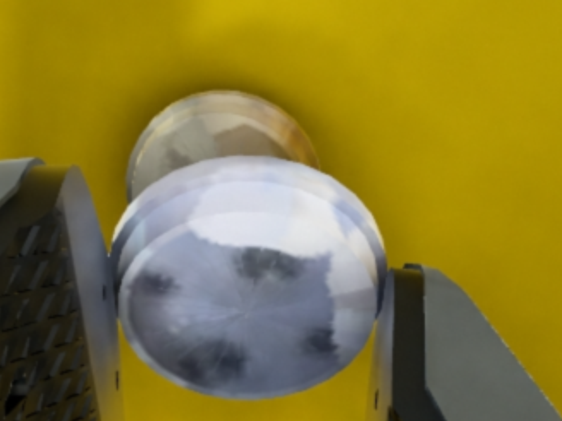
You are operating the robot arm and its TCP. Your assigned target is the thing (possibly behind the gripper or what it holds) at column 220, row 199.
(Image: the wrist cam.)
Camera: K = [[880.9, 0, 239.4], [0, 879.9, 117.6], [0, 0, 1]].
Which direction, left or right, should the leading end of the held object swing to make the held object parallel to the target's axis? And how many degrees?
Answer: 7 degrees right
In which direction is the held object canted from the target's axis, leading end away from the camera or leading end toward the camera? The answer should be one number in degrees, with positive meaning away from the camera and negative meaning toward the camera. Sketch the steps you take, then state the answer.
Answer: Leading end at [247, 263]
10 mm back along its center line: [246, 342]
If it were straight, that would be at [238, 314]
The difference has a component of 28.0 px away from the camera
At about 10.54 px/mm, that's 28.0 / 10.54 = 2.7 mm
Its rear end leans asin(2.7 / 10) = 16° that way, so its leading end points toward the camera
Answer: -16
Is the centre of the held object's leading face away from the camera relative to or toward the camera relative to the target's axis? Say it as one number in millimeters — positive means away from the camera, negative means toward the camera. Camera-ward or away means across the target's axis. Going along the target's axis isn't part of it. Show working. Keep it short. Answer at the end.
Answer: Leading end at [247, 263], target at [220, 199]
Gap along the axis ≈ 28.4 mm
Pushed straight on, it lands at [263, 167]
Its miss has a component of 41.4 px toward the camera
Scale that way ≈ 7.4 px/mm
Offset = 41.4 / 7.4 = 5.6 mm
Answer: -5.6
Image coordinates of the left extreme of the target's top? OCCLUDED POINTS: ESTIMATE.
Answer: [131, 179]
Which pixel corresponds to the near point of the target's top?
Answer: [239, 114]
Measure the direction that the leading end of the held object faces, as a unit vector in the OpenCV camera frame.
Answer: [0.01, -0.54, 0.84]
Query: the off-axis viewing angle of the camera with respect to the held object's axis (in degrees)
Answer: 42
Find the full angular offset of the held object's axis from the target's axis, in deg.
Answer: 17
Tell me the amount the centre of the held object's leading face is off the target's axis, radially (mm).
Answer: 7.1
